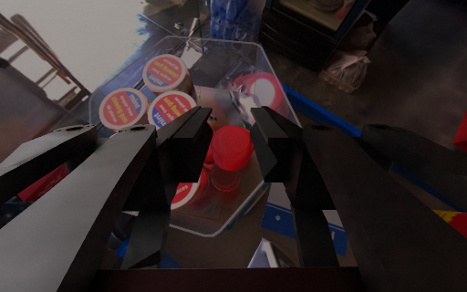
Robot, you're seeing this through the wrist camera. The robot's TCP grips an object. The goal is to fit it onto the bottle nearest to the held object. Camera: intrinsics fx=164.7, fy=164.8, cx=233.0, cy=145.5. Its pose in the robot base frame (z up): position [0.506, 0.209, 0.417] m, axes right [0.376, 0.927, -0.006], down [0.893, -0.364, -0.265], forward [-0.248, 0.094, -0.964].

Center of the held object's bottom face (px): (231, 154)
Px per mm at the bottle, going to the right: 1.2
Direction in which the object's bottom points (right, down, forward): [-0.01, 0.61, 0.79]
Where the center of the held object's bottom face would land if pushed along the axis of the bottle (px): (231, 158)
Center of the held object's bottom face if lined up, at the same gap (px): (223, 171)
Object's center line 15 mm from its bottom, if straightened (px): (231, 150)
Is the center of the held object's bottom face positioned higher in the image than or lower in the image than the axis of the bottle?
Higher
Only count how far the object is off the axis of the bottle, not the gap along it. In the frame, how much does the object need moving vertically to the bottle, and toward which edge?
13.0 mm, toward the bottom edge
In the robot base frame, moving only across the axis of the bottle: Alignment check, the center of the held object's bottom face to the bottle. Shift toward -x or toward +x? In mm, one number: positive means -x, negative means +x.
-9.7
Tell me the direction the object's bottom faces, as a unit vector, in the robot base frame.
[0.35, -0.16, -0.92]
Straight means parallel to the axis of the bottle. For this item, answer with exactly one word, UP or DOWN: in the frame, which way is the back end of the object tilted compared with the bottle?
UP
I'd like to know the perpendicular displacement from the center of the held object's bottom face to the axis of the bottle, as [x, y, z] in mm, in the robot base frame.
[9.7, -10.6, 0.0]
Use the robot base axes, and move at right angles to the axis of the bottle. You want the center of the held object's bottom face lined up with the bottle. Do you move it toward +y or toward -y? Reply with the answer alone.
-y
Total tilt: 22°
